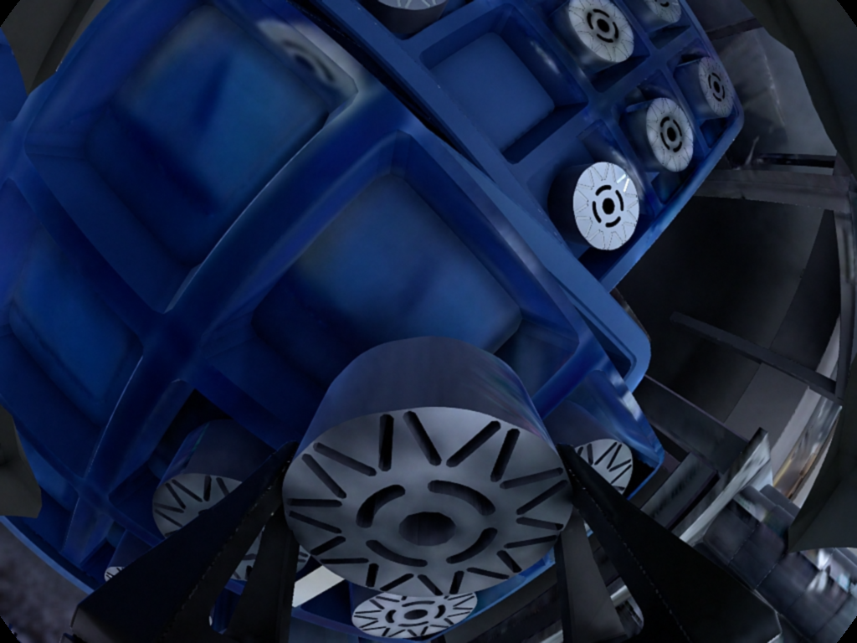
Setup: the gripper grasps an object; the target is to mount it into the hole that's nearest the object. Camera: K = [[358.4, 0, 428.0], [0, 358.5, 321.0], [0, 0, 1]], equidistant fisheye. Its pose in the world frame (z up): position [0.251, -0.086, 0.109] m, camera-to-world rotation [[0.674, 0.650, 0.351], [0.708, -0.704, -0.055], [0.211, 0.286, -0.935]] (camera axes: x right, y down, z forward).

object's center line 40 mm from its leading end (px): (427, 528)
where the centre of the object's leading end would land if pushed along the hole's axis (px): (420, 419)
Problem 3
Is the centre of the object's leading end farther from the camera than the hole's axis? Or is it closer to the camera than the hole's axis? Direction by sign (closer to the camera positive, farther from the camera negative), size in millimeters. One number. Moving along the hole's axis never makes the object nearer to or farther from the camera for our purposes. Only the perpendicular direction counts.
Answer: -29.5
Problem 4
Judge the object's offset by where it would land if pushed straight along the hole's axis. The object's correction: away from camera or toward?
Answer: Toward the camera.
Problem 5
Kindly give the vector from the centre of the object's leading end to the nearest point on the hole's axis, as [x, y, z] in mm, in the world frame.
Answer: [-25.0, 16.1, 0.0]
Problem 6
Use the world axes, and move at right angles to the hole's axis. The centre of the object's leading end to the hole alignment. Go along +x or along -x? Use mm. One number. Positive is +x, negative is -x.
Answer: -25.0
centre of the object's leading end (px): (427, 438)
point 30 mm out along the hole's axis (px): (420, 388)
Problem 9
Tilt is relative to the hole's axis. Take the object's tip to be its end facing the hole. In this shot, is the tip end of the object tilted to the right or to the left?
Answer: It's tilted to the right.
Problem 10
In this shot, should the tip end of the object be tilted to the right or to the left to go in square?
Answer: It should be tilted to the left.
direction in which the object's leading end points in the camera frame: [0.00, -0.30, 0.95]
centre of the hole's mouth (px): (403, 347)
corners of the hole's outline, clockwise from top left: (397, 120), (584, 342), (411, 504), (192, 347)
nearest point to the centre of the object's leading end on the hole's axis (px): (409, 362)
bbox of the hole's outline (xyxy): [192, 120, 584, 504]
